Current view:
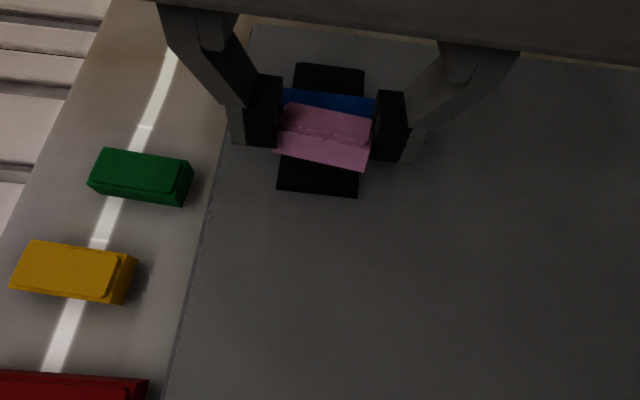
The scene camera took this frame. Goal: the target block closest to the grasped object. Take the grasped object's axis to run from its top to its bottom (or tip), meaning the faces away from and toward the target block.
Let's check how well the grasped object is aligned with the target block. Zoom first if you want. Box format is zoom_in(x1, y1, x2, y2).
zoom_in(180, 50, 430, 300)
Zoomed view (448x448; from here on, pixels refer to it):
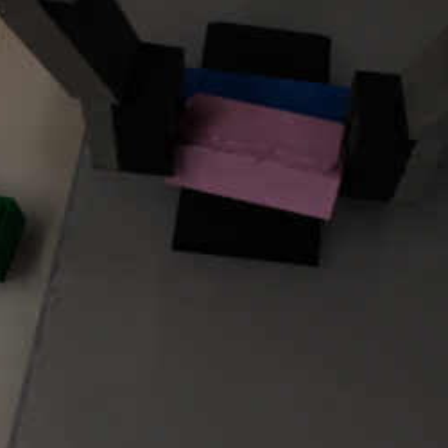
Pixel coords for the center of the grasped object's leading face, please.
[255, 176]
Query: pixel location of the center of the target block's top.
[263, 101]
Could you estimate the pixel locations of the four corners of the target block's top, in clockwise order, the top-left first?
[163, 62], [368, 88], [367, 140], [152, 114]
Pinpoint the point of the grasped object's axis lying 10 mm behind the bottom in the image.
[261, 133]
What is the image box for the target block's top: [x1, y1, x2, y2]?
[152, 62, 368, 140]
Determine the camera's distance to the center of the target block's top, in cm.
13.3 cm
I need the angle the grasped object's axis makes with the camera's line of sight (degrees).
52
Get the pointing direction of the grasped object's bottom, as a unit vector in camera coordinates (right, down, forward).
[-0.11, 0.67, 0.73]
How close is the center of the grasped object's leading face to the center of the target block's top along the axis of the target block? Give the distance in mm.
4 mm
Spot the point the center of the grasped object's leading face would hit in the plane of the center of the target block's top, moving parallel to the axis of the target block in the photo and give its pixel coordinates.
[254, 186]
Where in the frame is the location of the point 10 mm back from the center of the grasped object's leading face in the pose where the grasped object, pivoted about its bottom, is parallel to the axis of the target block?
[259, 147]
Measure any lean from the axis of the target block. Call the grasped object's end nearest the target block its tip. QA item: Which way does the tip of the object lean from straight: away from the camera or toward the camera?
The tip leans 20° toward the camera.
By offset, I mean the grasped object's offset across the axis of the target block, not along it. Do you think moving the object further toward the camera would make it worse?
Yes
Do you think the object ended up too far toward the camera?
Yes
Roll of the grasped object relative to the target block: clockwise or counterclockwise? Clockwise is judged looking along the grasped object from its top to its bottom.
clockwise
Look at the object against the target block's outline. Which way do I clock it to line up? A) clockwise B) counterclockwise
B
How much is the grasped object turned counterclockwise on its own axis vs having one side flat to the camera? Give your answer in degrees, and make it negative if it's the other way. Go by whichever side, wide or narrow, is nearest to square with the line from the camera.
-7
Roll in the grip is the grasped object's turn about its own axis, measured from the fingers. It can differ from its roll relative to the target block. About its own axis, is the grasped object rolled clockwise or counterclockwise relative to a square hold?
clockwise
